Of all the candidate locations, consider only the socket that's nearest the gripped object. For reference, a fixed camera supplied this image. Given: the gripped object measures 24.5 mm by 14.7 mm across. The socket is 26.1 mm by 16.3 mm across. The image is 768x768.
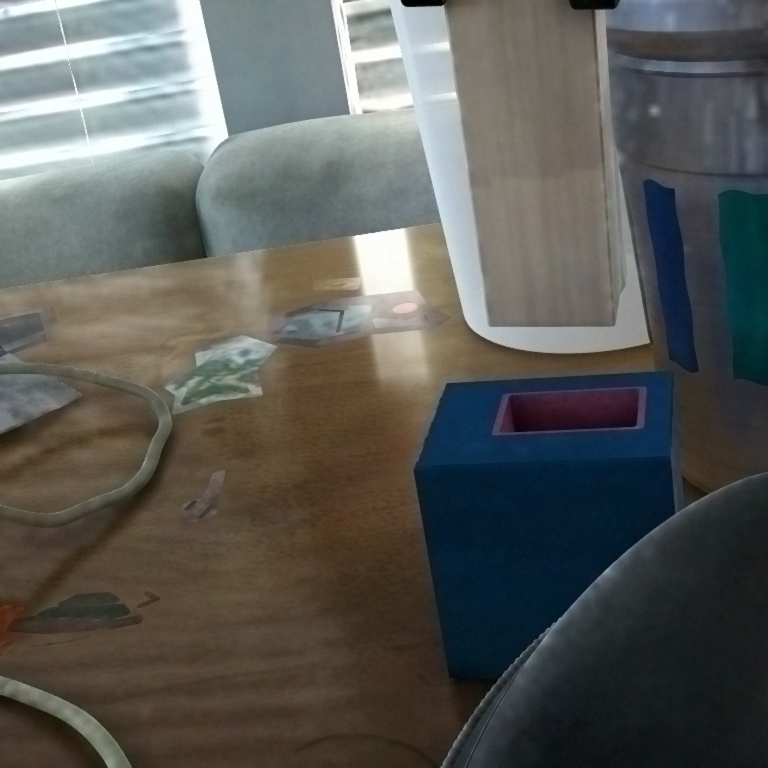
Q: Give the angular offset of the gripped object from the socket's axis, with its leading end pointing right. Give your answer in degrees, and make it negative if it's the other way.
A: -0.8
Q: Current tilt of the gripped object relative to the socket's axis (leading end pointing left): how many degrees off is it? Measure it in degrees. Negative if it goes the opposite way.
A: 0.8
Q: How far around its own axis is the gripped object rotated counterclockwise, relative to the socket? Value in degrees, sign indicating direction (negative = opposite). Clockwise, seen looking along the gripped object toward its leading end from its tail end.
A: -2.5
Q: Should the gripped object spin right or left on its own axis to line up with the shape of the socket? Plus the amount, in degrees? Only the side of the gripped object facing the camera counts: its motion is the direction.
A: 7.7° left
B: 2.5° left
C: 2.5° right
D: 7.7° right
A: C
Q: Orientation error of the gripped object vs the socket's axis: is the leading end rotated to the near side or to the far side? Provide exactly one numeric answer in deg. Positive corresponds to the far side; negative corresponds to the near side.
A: 12.4
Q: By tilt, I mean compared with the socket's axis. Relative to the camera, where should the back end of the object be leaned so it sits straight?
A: Away from the camera
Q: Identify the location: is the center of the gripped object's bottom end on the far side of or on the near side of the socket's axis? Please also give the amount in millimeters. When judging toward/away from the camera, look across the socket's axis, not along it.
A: 8 mm to the far side
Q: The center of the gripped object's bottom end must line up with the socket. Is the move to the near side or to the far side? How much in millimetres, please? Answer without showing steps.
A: 8 mm to the near side
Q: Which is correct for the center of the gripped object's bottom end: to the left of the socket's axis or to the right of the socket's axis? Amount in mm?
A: 1 mm left
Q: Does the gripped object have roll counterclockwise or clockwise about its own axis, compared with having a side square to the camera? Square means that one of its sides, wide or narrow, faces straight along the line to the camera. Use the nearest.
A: clockwise
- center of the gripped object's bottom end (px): [555, 305]
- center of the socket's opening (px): [570, 410]
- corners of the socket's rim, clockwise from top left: [509, 395], [639, 388], [636, 426], [499, 433]
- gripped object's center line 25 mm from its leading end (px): [544, 194]
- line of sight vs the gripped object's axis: 55.4°
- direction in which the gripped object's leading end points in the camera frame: [0.16, 0.78, 0.60]
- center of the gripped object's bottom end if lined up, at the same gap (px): [560, 321]
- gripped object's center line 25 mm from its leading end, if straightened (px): [541, 182]
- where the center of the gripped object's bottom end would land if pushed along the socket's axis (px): [565, 393]
